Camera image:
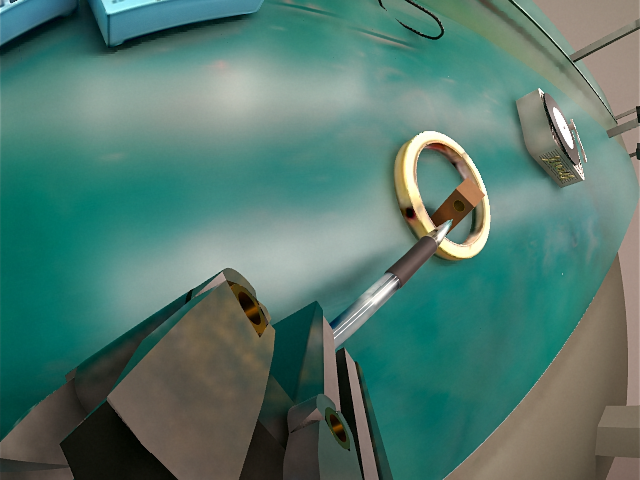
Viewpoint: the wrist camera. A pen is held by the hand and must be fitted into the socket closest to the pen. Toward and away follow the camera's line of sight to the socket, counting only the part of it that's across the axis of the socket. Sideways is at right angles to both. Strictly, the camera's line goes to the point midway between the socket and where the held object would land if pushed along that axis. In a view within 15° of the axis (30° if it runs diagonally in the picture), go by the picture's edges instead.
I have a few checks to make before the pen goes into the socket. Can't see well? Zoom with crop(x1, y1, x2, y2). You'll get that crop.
crop(410, 160, 510, 260)
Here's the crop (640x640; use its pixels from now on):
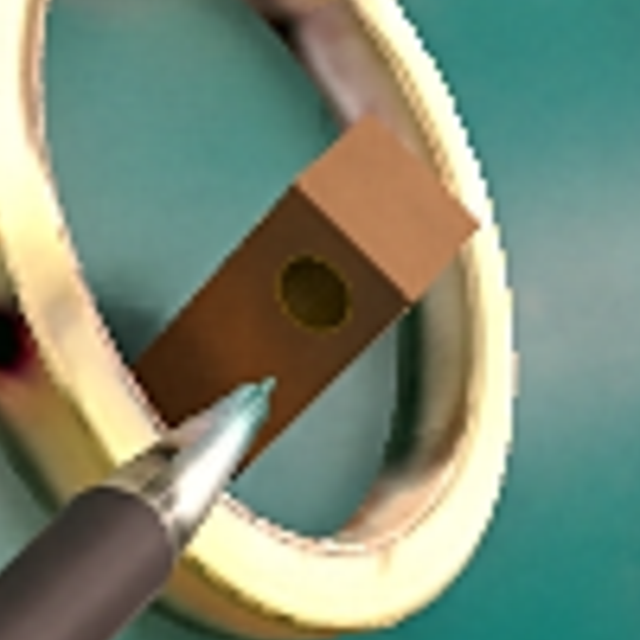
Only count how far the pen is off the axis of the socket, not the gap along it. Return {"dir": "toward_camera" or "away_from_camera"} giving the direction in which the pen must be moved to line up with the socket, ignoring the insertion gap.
{"dir": "away_from_camera"}
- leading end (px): [272, 381]
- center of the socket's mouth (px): [314, 294]
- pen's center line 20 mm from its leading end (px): [161, 498]
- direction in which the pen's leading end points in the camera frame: [0.70, -0.48, 0.53]
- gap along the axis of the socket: 24.3 mm
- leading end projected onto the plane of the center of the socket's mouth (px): [384, 263]
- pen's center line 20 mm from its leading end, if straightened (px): [158, 499]
